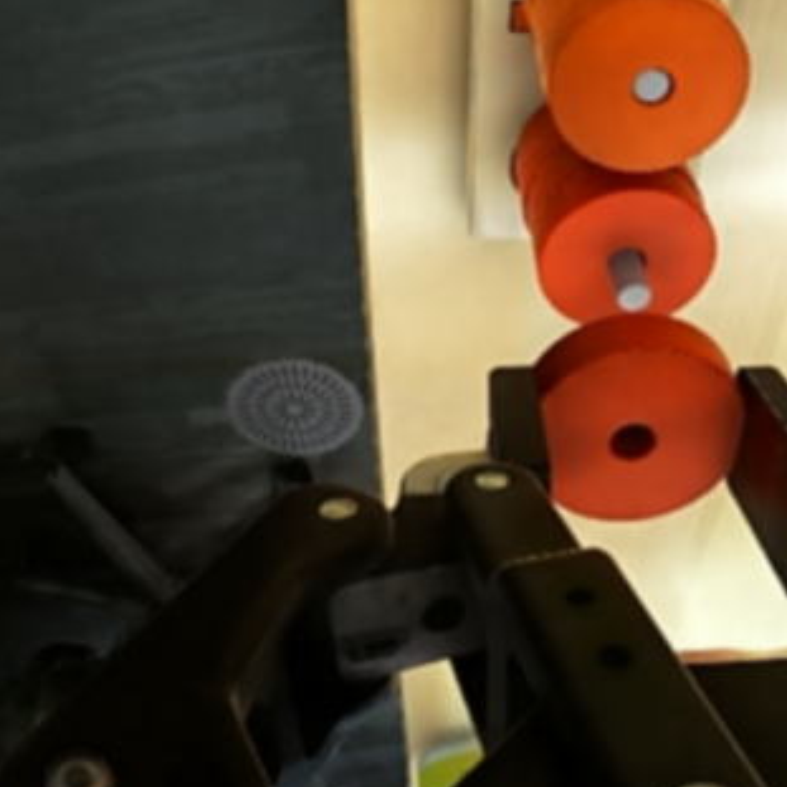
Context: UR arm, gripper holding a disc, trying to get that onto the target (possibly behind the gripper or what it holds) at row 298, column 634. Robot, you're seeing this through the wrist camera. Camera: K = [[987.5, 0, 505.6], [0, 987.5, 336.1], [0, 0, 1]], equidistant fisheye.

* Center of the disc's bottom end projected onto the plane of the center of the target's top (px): [598, 287]
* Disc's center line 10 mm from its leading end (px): [637, 441]
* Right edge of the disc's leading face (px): [733, 374]

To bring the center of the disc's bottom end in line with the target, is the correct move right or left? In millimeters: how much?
6.2 mm right

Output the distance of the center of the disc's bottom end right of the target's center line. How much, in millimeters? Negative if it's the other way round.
-6.2

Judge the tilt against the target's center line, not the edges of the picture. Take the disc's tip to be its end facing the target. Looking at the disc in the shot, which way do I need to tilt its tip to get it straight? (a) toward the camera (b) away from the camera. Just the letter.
a

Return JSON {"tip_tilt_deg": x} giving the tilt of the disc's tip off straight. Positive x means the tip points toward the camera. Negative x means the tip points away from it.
{"tip_tilt_deg": -10}
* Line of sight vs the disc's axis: 39 degrees

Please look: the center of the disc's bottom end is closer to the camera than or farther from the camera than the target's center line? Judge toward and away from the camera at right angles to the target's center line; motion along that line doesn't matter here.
Closer

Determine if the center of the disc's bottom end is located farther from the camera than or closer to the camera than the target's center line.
Closer
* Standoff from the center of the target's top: 29.8 mm

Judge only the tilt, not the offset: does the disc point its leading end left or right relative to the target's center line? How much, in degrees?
0 degrees
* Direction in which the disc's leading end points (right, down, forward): [-0.05, -0.56, 0.83]
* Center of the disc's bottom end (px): [627, 403]
